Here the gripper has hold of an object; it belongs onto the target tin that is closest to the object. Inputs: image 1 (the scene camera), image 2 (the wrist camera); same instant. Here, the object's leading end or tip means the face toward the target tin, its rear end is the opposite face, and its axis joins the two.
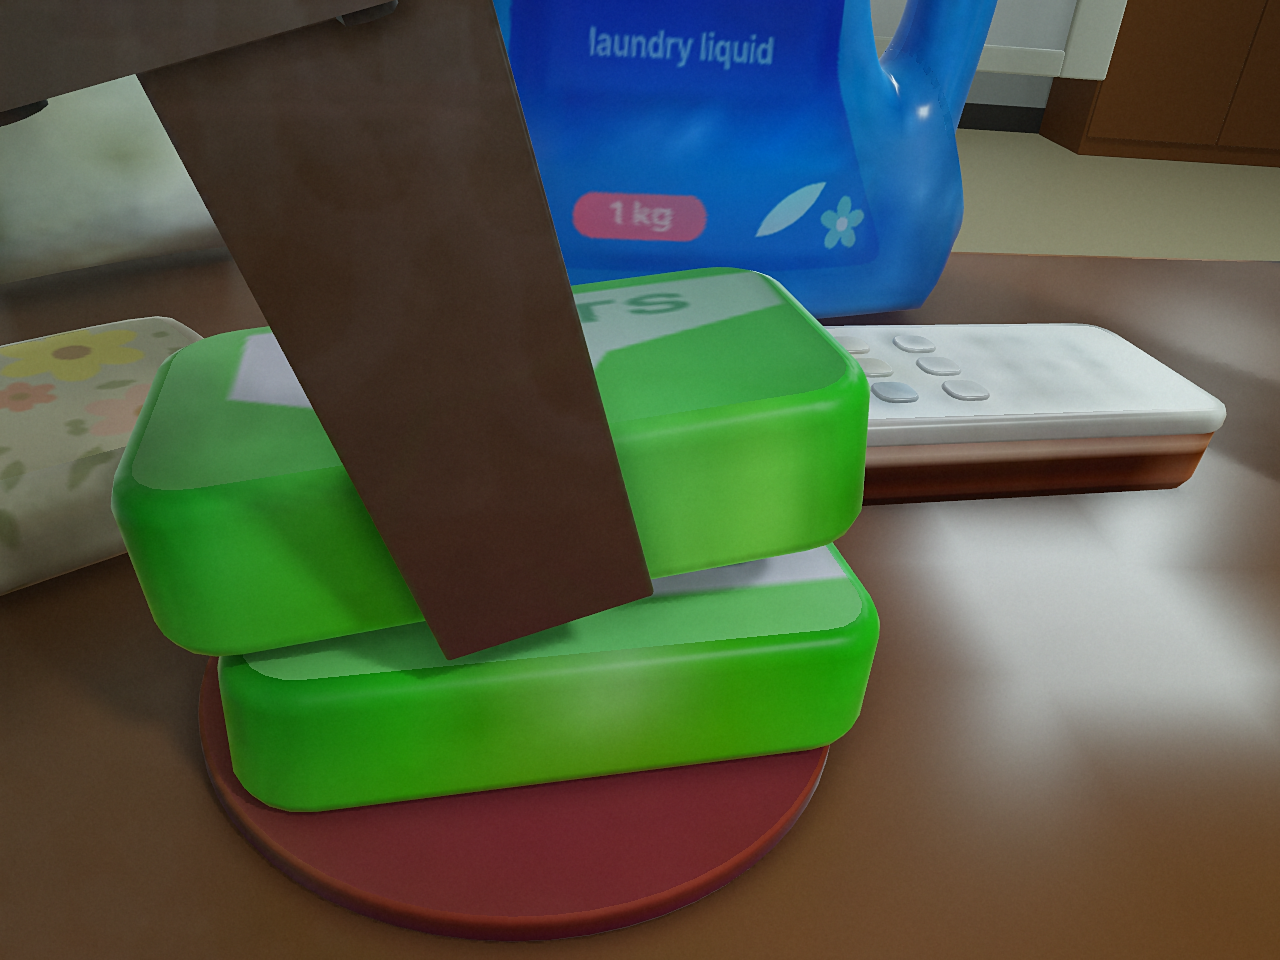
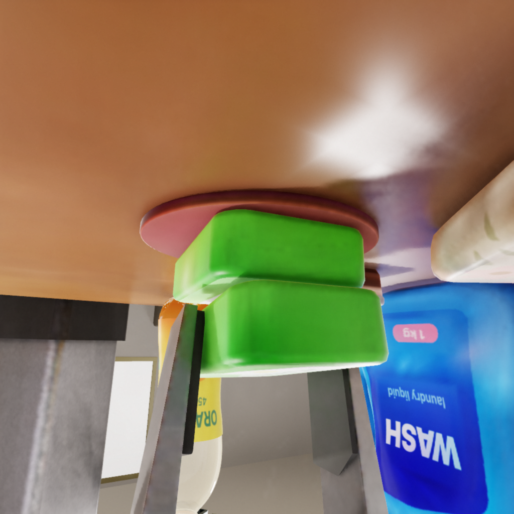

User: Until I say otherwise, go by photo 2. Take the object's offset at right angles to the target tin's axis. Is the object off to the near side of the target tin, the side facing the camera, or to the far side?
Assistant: near
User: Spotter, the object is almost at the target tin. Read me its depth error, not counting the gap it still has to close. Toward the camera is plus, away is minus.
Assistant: +4 mm
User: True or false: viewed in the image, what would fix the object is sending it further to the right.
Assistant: False
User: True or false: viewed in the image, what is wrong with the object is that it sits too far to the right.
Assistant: True
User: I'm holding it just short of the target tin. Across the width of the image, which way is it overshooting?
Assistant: To the right.
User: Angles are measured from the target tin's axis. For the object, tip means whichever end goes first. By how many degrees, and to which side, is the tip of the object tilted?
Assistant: 3° to the left
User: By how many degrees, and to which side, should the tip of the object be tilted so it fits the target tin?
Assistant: 3° to the right
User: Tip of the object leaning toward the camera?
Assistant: No
